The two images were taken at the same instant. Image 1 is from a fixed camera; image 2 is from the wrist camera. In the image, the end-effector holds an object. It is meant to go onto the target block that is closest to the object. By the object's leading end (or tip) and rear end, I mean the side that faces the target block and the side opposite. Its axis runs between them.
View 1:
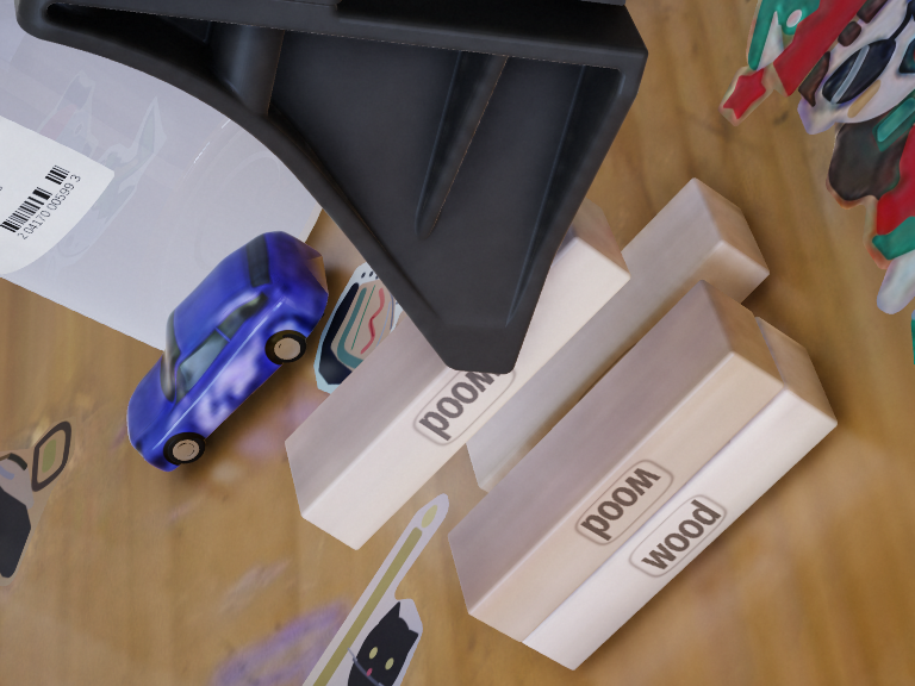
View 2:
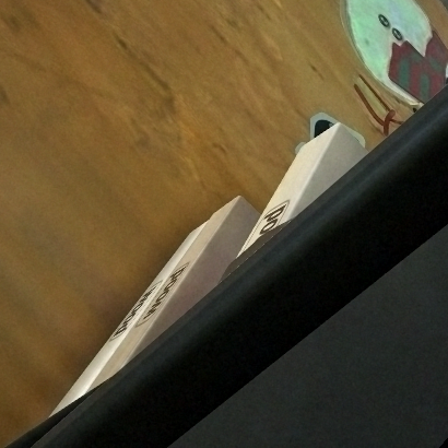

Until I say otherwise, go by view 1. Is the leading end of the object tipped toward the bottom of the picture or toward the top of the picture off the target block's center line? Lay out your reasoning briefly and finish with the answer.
Leading end at [480, 381]
10 mm back along its center line: [441, 355]
If it were straight, that would be at [440, 357]
The difference has a component of 2.3 px toward the top of the picture
At about 5.4 px/mm, that's 2.3 / 5.4 = 0.4 mm
Its rear end leans asin(0.4 / 10) = 2° that way, so its leading end points toward the bottom of the picture
Answer: down
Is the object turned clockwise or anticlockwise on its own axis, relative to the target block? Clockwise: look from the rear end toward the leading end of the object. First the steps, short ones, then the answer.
Across its leading end, its midline runs from [347, 514] to [618, 242]
Matched to the target block, that would run from [346, 510] to [620, 246]
So it's rolled about 2° anticlockwise
Answer: anticlockwise
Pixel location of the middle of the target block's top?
[583, 446]
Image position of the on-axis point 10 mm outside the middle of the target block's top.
[545, 423]
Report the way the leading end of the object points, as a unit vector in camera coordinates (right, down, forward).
[0.72, 0.49, 0.49]
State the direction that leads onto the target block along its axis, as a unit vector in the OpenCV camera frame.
[0.74, 0.46, 0.49]
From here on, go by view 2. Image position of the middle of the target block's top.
[213, 317]
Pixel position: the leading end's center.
[279, 284]
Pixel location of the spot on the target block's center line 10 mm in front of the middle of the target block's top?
[236, 305]
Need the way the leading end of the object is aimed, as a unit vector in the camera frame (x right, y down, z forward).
[-0.62, 0.35, 0.70]
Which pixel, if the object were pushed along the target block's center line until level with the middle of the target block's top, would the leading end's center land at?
[213, 318]
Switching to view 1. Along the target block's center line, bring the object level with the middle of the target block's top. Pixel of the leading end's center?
[584, 444]
